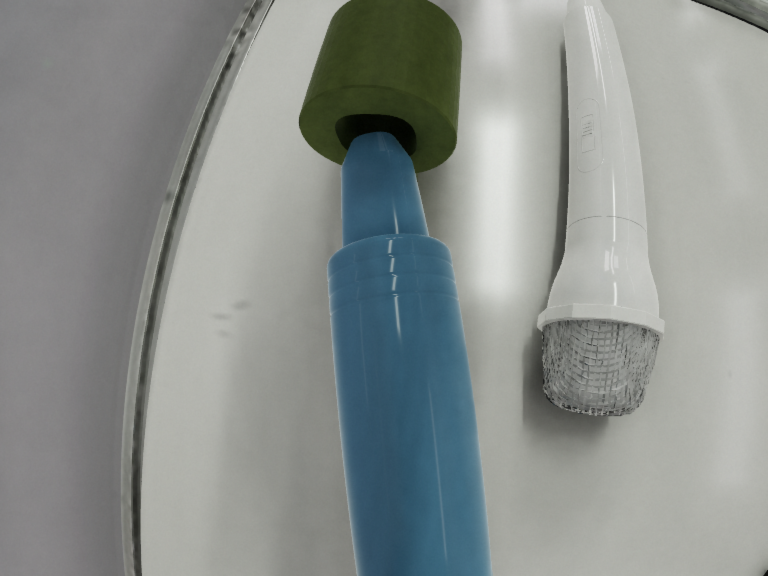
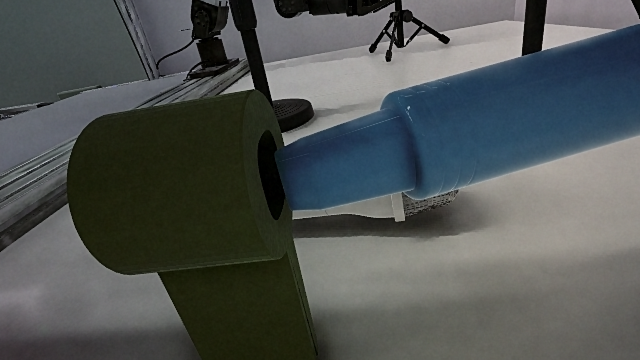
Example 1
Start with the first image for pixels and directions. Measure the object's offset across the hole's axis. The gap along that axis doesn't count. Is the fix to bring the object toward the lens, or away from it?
Toward the lens, 2.5 mm.
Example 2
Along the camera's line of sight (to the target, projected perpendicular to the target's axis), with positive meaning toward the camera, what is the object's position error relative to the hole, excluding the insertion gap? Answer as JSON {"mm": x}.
{"mm": -2.5}
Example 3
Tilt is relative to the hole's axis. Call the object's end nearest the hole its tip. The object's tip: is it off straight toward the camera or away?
Away, by 6°.
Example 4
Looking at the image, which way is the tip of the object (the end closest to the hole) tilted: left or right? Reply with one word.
left
